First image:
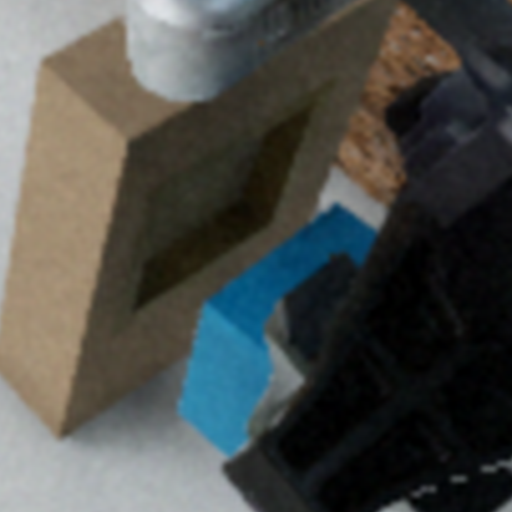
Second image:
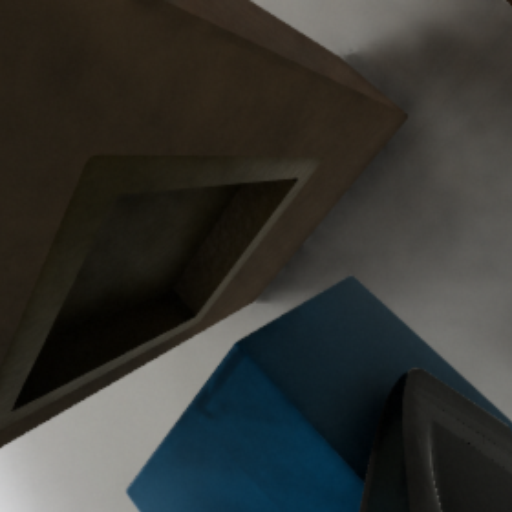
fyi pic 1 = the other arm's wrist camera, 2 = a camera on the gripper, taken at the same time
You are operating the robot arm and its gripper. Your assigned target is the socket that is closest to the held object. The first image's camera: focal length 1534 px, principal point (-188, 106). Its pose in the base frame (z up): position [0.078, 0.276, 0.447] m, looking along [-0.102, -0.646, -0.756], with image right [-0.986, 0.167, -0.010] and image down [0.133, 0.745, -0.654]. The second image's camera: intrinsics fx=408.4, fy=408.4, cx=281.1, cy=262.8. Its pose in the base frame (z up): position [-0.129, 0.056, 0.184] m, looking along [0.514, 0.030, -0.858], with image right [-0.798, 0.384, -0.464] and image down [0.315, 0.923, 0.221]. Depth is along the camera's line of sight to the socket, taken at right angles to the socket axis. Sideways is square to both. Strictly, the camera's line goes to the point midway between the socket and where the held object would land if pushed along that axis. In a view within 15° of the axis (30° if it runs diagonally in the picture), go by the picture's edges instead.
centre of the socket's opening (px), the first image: (221, 210)
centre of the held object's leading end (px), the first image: (254, 308)
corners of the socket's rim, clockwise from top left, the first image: (163, 194), (315, 100), (270, 224), (130, 315)
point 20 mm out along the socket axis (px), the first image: (276, 261)
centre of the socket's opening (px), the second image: (172, 281)
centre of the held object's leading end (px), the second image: (248, 371)
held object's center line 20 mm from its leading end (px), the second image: (311, 440)
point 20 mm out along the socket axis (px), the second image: (235, 352)
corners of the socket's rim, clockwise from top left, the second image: (115, 195), (299, 177), (195, 317), (9, 413)
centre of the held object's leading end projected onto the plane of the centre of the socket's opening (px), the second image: (182, 296)
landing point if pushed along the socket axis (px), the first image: (189, 246)
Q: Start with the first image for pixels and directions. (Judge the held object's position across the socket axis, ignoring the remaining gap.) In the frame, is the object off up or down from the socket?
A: down
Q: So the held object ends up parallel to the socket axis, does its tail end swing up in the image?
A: no
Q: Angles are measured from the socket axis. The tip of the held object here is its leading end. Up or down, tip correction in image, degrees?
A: Up 4°
